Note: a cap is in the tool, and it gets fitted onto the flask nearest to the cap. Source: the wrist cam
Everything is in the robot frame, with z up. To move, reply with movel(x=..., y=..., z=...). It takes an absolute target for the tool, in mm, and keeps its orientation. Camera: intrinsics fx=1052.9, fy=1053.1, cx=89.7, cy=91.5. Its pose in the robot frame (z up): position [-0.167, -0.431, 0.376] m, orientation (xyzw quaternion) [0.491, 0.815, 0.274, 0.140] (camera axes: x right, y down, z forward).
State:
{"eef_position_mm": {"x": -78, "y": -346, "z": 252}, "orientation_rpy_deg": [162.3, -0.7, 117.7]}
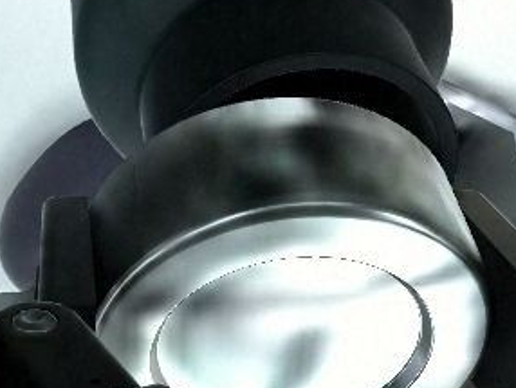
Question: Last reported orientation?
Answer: [162.3, -0.7, 117.7]
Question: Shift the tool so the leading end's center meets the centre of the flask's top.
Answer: movel(x=-85, y=-342, z=244)
